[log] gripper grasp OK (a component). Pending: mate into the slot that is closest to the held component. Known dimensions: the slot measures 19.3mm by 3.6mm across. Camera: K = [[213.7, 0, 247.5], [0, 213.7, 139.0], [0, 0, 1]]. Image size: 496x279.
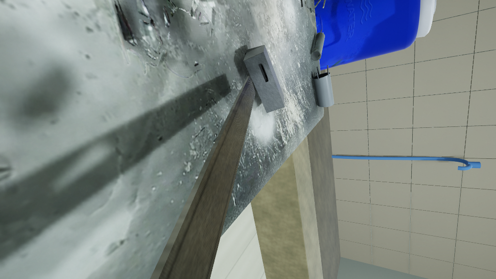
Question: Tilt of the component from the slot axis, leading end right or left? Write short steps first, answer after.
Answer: Leading end at (251, 85)
50 mm back along its center line: (243, 109)
If it were straight, that would be at (246, 112)
The difference has a component of 2.5 px left
At about 1.42 px/mm, that's 2.5 / 1.42 = 1.8 mm
Its back end leans asin(1.8 / 50) = 2° that way, so its leading end points right
Answer: right

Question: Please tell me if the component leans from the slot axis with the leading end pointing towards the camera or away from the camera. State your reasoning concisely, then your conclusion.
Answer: Leading end at (251, 85)
50 mm back along its center line: (243, 109)
If it were straight, that would be at (246, 112)
The difference has a component of 2.6 px towards the camera
At about 1.25 px/mm, that's 2.6 / 1.25 = 2.1 mm
Its back end leans asin(2.1 / 50) = 2° that way, so its leading end points away from the camera
Answer: away

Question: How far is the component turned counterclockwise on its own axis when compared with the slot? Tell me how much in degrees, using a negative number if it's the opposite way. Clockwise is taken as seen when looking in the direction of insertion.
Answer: -6

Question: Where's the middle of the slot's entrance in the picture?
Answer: (263, 72)

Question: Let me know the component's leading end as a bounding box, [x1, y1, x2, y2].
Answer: [247, 75, 255, 94]

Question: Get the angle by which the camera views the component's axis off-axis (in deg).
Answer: 20 degrees

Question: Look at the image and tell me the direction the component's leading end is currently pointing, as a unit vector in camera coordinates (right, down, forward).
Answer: [0.13, -0.55, 0.82]

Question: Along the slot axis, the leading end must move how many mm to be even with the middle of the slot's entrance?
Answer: Hard to tell from this far: probably 18 to 41 mm. A closer look would help.

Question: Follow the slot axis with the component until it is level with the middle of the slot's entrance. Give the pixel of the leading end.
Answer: (254, 75)

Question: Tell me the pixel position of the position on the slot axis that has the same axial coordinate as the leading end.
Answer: (262, 82)

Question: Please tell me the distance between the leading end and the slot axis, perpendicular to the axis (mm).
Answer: 9.9 mm
